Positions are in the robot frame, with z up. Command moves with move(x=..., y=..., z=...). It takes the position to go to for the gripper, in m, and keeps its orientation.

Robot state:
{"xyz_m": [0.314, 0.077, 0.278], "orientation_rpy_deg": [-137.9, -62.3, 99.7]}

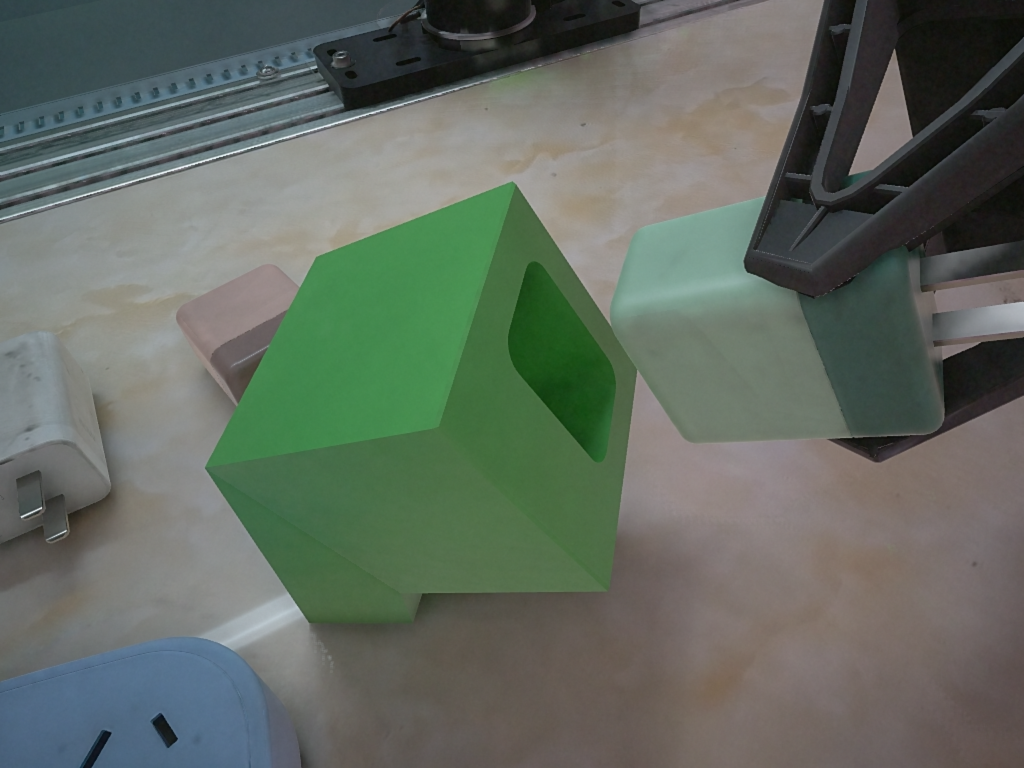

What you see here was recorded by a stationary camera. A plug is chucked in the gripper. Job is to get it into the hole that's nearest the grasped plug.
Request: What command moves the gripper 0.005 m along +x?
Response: move(x=0.319, y=0.077, z=0.278)
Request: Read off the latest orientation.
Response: [-137.9, -62.3, 99.7]
